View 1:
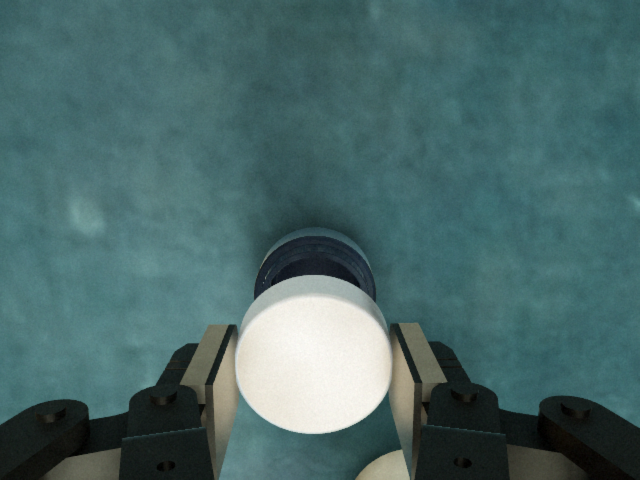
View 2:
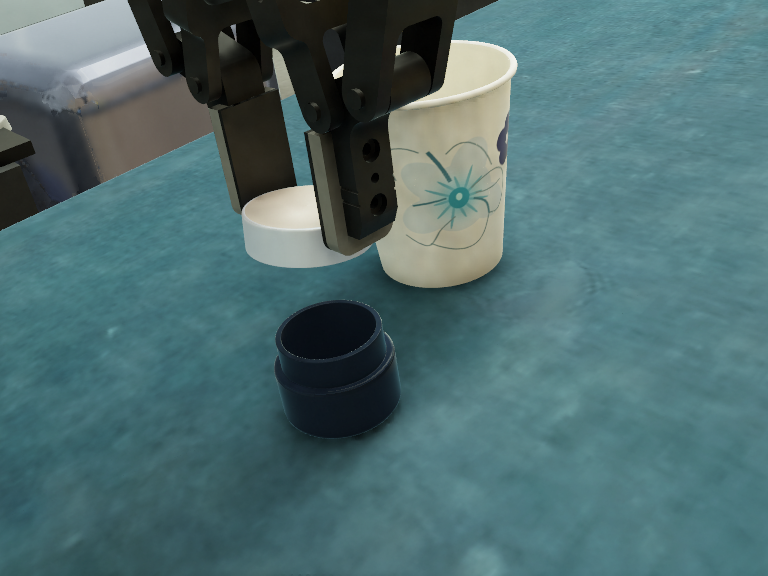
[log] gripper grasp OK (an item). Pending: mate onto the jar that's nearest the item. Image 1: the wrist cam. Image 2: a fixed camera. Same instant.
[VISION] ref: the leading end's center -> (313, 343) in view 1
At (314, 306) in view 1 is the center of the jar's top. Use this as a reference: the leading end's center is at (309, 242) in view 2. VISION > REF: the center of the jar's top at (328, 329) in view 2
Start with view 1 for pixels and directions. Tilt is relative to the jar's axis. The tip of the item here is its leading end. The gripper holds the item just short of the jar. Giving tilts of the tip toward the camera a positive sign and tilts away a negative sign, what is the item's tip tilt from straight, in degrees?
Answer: +9°
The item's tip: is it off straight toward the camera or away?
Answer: Toward, by 9°.
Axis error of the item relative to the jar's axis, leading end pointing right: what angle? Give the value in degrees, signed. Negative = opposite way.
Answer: -1
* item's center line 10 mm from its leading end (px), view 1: (314, 363)
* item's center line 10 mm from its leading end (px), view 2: (307, 212)
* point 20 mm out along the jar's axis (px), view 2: (317, 278)
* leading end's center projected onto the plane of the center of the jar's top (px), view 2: (328, 328)
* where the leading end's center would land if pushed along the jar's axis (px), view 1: (315, 306)
